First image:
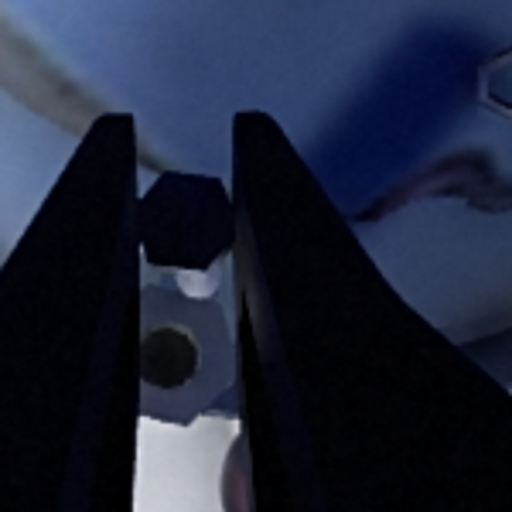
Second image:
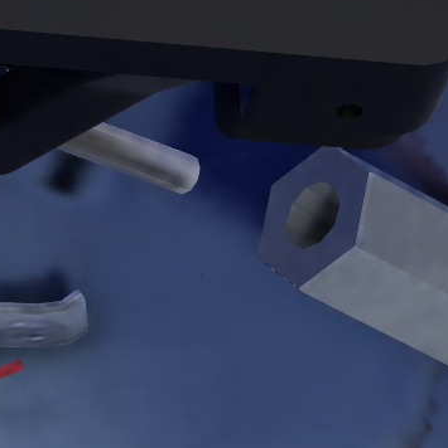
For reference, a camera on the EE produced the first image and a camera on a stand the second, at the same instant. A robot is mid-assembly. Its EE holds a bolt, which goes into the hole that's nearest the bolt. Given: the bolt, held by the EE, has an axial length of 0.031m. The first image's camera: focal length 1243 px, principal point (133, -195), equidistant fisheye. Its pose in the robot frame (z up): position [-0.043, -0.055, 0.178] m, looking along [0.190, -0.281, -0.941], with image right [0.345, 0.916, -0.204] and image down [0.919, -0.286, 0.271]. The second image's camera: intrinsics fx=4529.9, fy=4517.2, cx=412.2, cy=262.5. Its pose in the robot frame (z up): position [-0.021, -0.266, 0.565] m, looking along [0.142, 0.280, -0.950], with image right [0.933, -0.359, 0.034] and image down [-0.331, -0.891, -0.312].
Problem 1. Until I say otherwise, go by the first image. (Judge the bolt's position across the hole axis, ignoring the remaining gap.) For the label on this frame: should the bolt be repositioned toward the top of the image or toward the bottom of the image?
Bottom

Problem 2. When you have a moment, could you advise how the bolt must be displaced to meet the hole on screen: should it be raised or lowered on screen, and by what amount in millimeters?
Lowered, 8.4 mm

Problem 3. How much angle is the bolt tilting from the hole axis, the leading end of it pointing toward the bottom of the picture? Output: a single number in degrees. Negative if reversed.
5

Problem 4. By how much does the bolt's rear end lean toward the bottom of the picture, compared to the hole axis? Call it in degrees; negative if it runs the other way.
-5

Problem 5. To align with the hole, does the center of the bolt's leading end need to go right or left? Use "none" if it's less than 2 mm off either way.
Left

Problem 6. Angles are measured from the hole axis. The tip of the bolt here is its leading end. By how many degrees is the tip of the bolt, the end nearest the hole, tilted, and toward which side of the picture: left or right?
4° to the right
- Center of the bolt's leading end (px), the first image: (199, 278)
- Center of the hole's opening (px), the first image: (166, 354)
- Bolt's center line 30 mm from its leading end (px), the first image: (185, 223)
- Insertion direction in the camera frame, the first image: [0.03, 0.45, 0.89]
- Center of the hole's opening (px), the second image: (312, 215)
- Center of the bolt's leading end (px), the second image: (186, 174)
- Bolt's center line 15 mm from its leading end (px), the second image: (88, 138)
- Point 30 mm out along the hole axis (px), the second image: (133, 121)
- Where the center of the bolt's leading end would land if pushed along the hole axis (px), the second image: (259, 212)
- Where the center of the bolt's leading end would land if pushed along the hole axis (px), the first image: (196, 287)

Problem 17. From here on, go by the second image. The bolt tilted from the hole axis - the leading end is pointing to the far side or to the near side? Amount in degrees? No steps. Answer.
Near side, 1 degree

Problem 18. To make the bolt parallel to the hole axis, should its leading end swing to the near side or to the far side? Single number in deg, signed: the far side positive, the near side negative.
1
